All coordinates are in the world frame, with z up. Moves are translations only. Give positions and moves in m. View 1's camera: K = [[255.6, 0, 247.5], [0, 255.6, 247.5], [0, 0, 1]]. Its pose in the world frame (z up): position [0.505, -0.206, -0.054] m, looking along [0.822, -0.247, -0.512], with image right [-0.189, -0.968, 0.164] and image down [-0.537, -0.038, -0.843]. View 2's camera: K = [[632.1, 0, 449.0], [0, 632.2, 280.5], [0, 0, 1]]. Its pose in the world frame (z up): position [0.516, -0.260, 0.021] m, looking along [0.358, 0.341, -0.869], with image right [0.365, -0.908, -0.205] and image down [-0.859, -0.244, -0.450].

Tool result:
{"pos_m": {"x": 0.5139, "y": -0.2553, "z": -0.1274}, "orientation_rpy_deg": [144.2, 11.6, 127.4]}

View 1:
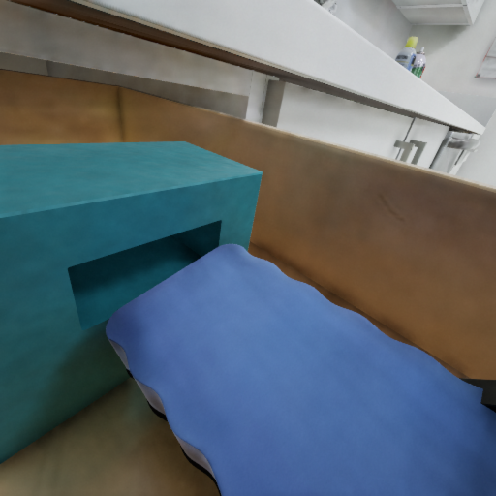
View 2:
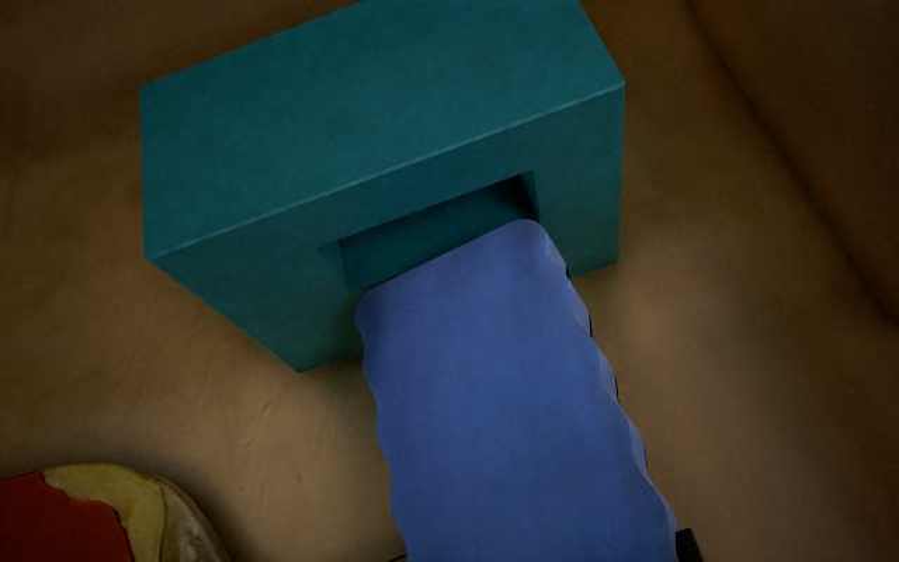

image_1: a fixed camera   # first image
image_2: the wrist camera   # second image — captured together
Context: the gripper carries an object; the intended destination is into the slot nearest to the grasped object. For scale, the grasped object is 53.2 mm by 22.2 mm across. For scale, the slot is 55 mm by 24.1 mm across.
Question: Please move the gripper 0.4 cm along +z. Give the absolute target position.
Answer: {"x": 0.5139, "y": -0.2553, "z": -0.1234}
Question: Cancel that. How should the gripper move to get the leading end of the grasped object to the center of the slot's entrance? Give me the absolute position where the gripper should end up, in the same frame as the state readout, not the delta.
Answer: {"x": 0.5187, "y": -0.2493, "z": -0.1189}
